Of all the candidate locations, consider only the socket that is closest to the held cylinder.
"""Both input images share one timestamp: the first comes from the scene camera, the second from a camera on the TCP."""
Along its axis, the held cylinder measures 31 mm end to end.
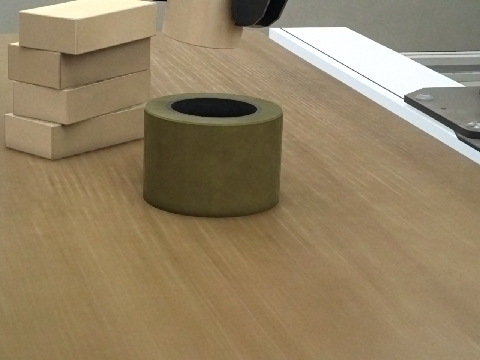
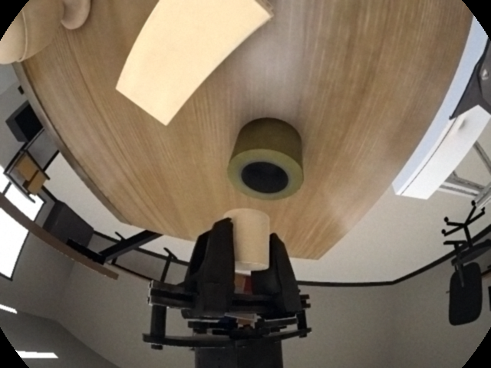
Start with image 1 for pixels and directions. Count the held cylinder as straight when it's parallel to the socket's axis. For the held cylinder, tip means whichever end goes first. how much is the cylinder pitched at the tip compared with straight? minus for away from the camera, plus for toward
-2°

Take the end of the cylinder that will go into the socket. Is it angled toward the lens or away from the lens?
Away from the lens

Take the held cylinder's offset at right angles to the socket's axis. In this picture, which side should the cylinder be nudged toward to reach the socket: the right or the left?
It should be nudged toward the right.

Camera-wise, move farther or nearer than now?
Farther

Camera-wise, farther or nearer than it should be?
Nearer

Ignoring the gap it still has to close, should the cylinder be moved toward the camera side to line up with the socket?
No

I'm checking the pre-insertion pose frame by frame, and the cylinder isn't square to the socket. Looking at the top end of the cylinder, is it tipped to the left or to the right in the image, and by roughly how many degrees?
To the right, about 8°

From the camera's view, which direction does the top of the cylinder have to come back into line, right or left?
Left
